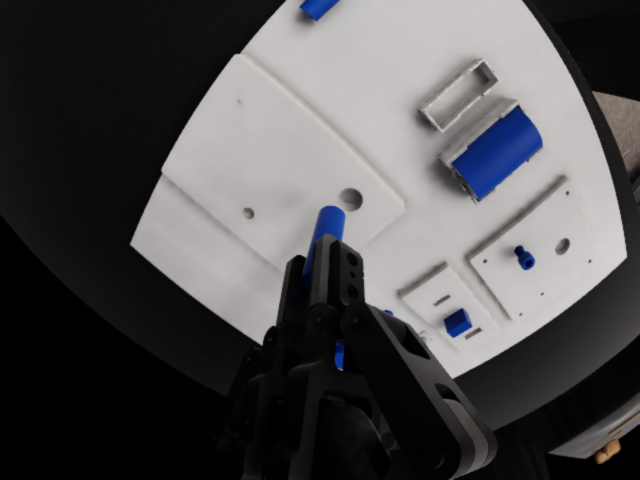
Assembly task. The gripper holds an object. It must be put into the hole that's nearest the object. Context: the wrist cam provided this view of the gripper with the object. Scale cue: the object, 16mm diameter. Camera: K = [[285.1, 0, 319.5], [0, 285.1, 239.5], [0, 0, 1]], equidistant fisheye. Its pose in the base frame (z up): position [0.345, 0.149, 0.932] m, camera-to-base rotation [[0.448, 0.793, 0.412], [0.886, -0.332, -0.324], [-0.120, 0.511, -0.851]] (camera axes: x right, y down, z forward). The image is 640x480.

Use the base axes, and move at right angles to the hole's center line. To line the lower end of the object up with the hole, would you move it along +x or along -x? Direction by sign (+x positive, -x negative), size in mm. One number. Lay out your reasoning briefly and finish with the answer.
Move right ≈ 9.7 mm, along [0.52, 0.85, 0.00]
Move to the far side ≈ -1.0 mm, along [0.85, -0.52, 0.00]
x: 9.7 × 0.52 + -1.0 × 0.85 = 4.2 mm
So: 4.2
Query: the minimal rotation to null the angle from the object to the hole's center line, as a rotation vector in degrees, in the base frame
[-8, -11, 0]
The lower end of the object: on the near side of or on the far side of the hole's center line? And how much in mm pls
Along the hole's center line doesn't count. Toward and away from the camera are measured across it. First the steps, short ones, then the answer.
Leading end at [332, 216], hole at [349, 200]
Gap along the axis ≈ 24.8 mm
Pushed straight in, it lands at [335, 199]
Its miss has a component of 1.4 px to the far side
Scale that way ≈ 1.4 px/mm
Offset = 1.4 / 1.4 = 1.0 mm
So: Far side, 1.0 mm
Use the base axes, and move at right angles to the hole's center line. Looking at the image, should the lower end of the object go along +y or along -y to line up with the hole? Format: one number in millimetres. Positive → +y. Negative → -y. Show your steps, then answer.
Move right ≈ 9.7 mm, along [0.52, 0.85, 0.00]
Move to the far side ≈ -1.0 mm, along [0.85, -0.52, 0.00]
y: 9.7 × 0.85 + -1.0 × -0.52 = 8.8 mm
So: 8.8
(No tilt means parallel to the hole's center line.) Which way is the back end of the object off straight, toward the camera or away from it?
Away from the camera, by 14°.
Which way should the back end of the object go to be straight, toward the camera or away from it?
Toward the camera, by 14°.
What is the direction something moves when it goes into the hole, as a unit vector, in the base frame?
[0.00, 0.00, -1.00]
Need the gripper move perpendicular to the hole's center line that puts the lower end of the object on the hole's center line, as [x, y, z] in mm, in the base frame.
[4.2, 8.8, 0.0]
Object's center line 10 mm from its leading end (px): [329, 227]
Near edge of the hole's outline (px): [351, 188]
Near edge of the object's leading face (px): [333, 205]
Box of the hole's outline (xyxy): [337, 188, 362, 211]
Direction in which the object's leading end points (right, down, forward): [0.16, -0.69, 0.70]
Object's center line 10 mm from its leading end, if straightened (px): [330, 224]
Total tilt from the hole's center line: 14 degrees
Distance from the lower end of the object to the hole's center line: 9.7 mm
